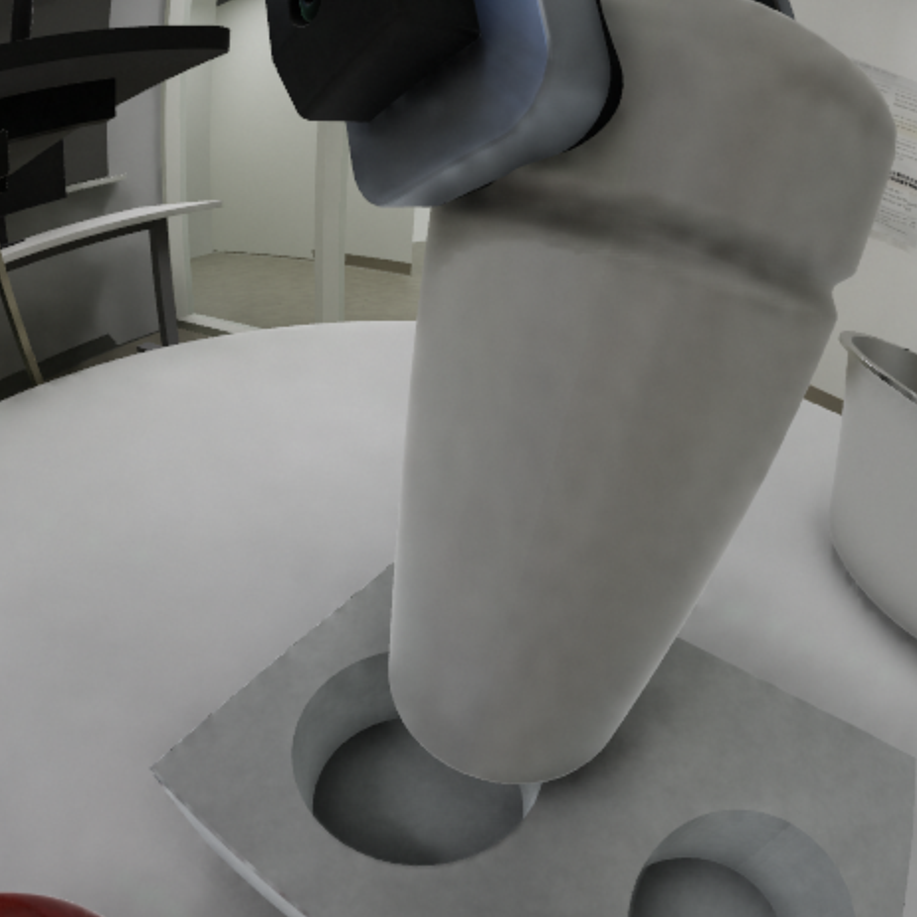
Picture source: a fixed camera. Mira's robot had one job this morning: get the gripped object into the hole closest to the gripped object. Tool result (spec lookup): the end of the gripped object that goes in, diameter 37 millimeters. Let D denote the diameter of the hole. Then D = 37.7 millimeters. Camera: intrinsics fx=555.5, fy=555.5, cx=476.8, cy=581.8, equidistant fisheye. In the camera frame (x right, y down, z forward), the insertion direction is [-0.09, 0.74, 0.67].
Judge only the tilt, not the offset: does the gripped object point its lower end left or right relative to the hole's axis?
left

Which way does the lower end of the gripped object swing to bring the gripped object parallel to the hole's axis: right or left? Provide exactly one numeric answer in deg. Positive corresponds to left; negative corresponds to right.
-4

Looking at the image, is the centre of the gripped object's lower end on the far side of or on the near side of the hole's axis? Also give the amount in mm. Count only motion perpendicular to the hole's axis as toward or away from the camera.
far side, 12 mm

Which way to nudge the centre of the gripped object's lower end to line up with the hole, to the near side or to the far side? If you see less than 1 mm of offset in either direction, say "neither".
near side

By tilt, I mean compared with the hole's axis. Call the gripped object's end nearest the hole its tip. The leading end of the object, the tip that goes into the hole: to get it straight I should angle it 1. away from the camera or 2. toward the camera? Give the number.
2
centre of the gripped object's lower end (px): (505, 684)
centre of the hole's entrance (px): (418, 745)
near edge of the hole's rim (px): (397, 864)
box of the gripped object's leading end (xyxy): [391, 601, 613, 788]
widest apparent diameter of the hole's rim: 253 px
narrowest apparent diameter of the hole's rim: 216 px
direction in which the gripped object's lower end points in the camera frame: [-0.15, 0.71, 0.69]
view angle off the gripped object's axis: 37°
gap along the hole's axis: 2 mm
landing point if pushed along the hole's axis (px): (504, 690)
